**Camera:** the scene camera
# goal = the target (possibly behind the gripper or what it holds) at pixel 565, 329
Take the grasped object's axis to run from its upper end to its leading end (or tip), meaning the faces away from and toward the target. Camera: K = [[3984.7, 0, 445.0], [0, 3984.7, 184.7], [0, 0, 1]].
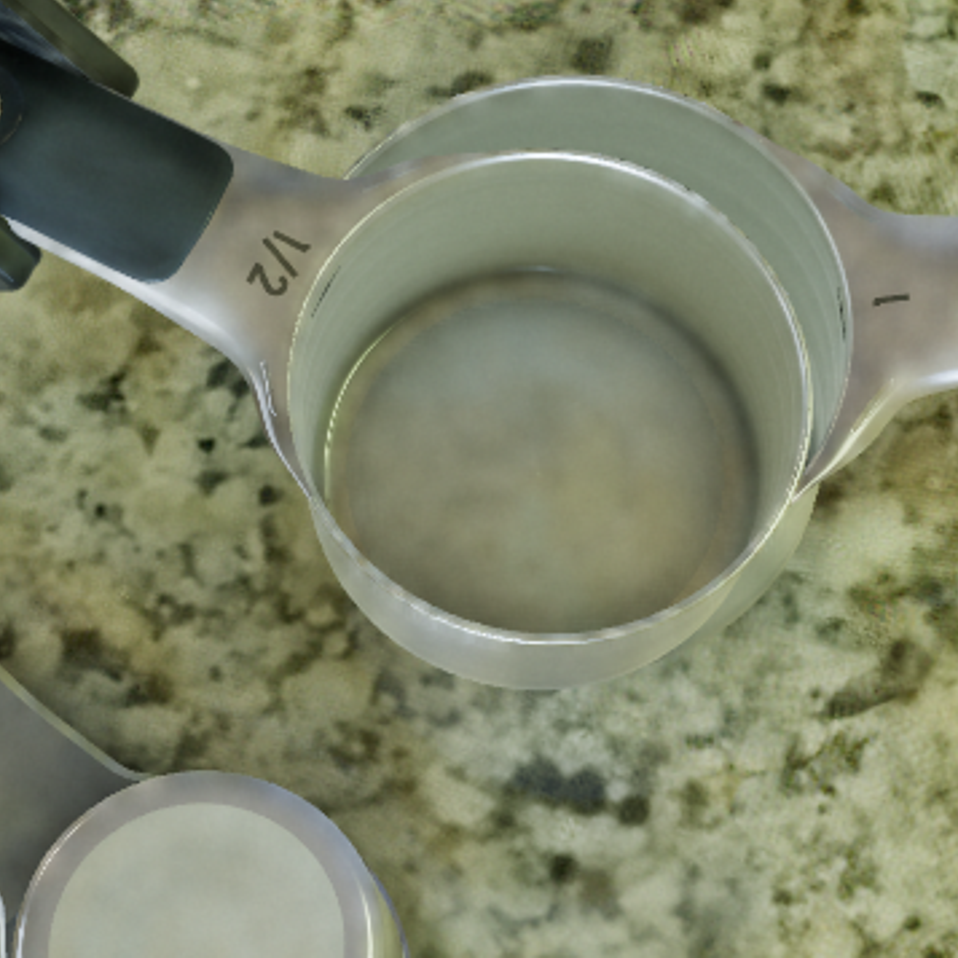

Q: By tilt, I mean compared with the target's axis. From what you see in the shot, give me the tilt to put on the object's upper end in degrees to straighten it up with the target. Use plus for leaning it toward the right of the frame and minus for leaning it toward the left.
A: -6°

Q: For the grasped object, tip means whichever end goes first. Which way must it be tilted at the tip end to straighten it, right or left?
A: right

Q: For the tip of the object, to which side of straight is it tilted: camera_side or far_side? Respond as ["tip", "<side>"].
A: ["tip", "far_side"]

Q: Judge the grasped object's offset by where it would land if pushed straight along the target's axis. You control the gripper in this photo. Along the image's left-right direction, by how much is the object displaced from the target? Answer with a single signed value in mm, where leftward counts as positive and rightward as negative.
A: +7.0 mm

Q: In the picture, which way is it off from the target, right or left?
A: left

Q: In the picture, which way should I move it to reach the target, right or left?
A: right

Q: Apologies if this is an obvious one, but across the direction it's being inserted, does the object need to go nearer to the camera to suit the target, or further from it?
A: further

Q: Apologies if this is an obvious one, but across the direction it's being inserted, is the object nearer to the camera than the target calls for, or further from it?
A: nearer
